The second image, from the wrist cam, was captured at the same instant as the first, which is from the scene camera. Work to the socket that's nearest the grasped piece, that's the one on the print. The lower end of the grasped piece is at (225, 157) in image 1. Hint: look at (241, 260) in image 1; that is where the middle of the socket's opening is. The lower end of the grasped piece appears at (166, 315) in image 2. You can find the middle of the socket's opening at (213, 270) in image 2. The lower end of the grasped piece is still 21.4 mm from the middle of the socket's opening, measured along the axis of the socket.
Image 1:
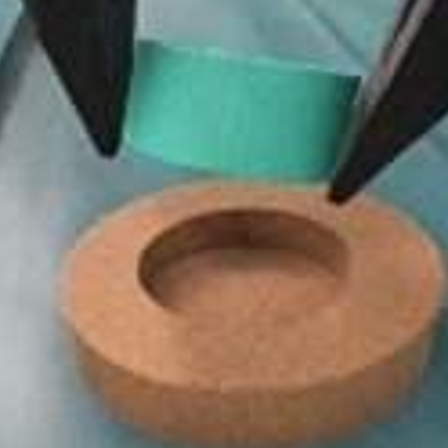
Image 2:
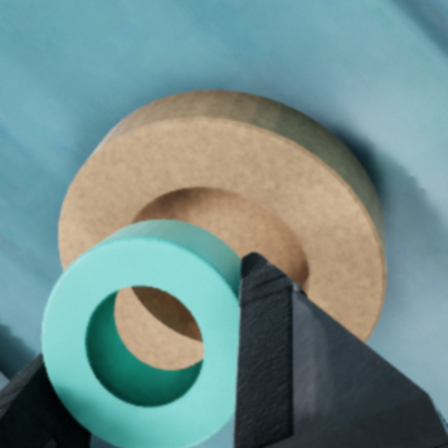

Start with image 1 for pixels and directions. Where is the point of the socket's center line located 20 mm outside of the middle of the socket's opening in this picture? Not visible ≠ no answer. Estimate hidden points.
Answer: (242, 175)
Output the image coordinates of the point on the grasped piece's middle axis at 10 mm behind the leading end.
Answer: (237, 106)
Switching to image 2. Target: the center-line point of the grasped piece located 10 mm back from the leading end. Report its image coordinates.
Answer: (155, 331)
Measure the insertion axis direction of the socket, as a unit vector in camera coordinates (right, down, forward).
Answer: [0.24, -0.40, 0.89]
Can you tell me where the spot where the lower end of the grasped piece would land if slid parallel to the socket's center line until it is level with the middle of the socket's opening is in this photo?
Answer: (189, 259)
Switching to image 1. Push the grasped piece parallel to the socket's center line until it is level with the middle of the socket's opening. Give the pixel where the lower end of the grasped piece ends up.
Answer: (225, 247)
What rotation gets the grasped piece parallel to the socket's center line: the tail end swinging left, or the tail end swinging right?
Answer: left
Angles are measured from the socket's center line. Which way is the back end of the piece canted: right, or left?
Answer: It's canted right.
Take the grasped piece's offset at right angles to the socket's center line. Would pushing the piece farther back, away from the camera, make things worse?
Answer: Yes
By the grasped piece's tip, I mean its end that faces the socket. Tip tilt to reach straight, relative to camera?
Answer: 17° away from the camera.
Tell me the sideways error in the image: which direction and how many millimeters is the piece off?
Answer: Left, 3.4 mm
